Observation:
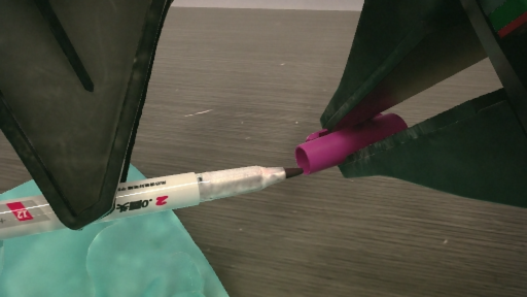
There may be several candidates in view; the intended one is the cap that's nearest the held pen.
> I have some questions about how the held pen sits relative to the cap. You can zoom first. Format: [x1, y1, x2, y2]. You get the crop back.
[220, 110, 340, 230]
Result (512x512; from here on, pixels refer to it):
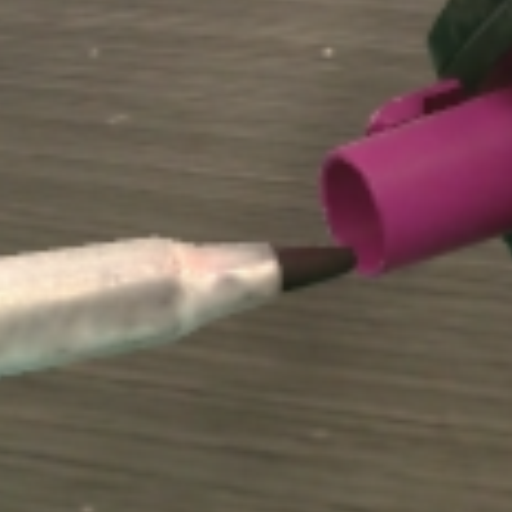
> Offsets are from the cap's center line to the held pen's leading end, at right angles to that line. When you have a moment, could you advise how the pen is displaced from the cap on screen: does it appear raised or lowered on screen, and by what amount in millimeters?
Lowered, 3 mm
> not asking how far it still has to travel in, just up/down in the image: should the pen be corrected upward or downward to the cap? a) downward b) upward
b
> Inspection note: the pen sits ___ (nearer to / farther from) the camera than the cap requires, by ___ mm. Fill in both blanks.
Nearer to, 1 mm
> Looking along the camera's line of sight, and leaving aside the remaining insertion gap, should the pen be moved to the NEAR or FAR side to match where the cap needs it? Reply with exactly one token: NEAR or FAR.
FAR
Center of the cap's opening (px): x=351, y=215
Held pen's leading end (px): x=356, y=257
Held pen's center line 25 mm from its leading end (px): x=50, y=308
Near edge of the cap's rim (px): x=374, y=206
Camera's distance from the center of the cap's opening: 14.3 cm
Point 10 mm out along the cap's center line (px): x=239, y=254
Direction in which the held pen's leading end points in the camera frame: [0.93, -0.13, 0.34]
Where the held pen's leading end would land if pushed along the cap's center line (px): x=372, y=251
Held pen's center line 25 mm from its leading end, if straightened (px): x=63, y=363
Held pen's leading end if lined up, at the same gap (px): x=335, y=220
